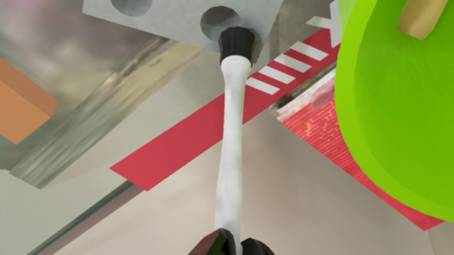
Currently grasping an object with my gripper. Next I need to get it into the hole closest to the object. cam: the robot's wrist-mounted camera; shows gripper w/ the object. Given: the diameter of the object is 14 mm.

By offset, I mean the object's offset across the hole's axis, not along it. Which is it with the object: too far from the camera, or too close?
Too far from the camera, 3.4 mm.

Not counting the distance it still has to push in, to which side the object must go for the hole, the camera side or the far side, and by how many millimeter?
To the camera side, 3.4 mm.

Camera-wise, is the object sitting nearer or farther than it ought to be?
farther

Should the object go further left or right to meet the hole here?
left

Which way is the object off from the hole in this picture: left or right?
right

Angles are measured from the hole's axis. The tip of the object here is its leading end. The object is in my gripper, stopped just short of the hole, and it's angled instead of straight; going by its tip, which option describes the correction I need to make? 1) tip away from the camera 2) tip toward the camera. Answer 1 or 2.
1

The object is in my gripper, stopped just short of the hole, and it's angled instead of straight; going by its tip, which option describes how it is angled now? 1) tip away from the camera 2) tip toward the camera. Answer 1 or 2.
2
